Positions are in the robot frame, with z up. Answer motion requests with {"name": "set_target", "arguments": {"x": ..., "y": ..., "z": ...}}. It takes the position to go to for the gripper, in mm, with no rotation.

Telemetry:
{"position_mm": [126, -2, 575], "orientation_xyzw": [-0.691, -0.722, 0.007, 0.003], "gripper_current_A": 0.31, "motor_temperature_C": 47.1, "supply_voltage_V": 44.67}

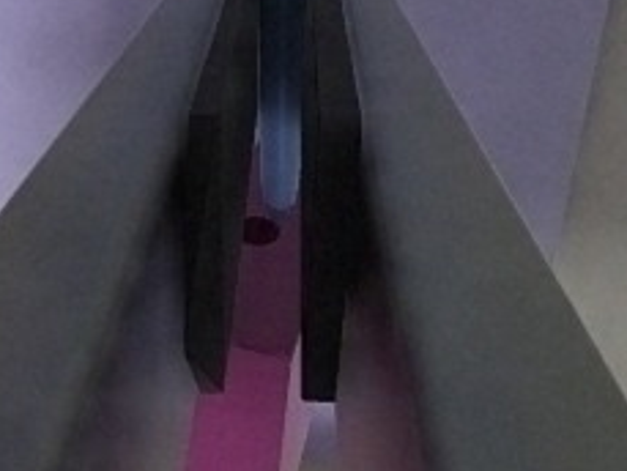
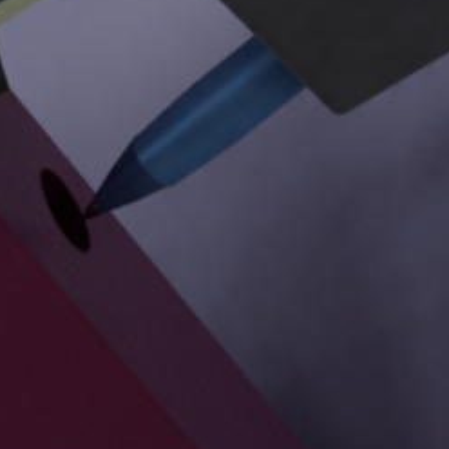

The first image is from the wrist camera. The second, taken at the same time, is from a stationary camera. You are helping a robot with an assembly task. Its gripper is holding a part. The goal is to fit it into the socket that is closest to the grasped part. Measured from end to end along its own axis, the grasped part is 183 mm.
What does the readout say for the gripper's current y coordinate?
-2

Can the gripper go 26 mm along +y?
{"name": "set_target", "arguments": {"x": 126, "y": 24, "z": 575}}
